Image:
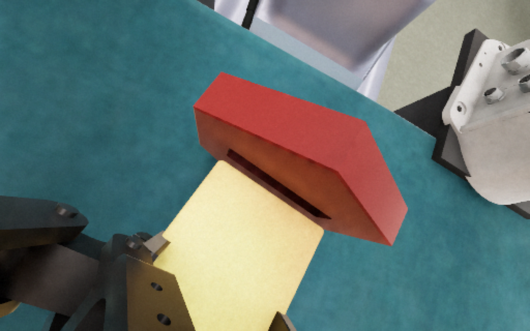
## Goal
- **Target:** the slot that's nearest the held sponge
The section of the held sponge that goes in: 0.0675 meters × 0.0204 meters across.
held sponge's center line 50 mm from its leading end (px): (217, 285)
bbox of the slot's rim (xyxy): [226, 147, 333, 219]
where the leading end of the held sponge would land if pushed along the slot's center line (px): (276, 184)

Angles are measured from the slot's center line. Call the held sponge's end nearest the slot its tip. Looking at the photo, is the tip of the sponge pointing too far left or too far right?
It's pointing too far left.

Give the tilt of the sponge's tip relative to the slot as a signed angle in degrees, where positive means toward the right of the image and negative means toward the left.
-1.5°

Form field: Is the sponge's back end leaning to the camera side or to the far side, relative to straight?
The back end leans 7.1° to the camera side.

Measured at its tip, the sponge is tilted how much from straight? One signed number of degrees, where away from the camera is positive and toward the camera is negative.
+7.1°
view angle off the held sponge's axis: 74.1°
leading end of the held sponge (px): (269, 197)

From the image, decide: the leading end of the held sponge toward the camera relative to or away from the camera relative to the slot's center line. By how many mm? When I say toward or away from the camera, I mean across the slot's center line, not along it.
Unclear from this view: probably between 6.0 mm toward and 7.0 mm away. A closer look or another angle would help.
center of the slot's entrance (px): (277, 186)
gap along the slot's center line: 8.2 mm
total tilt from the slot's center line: 7.2°
